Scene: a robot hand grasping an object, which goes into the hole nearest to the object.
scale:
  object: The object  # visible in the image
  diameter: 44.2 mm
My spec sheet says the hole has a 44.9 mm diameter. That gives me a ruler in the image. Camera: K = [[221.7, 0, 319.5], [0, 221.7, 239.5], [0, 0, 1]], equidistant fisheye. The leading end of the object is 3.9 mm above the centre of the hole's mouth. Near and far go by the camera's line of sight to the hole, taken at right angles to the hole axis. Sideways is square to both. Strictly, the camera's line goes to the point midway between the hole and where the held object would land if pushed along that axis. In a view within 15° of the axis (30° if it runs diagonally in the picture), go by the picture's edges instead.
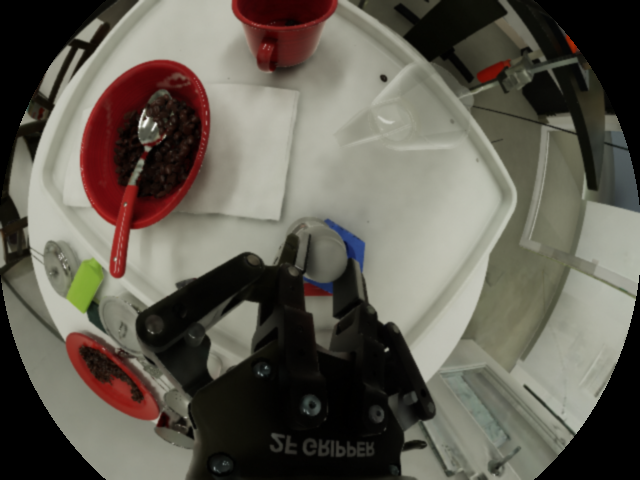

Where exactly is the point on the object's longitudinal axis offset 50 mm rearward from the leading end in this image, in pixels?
(319,254)
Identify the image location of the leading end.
(308,240)
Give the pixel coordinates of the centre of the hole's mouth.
(333,261)
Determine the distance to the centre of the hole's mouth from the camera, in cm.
21.5 cm
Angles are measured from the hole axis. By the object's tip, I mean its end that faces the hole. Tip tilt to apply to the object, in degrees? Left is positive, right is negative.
-4°
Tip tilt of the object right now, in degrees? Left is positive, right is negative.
+4°
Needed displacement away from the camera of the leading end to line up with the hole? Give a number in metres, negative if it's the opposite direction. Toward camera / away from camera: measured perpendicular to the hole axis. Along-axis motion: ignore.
+0.0312
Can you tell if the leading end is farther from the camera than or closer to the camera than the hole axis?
closer
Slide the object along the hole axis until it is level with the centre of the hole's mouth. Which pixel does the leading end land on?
(308,239)
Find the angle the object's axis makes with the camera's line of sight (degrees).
14°
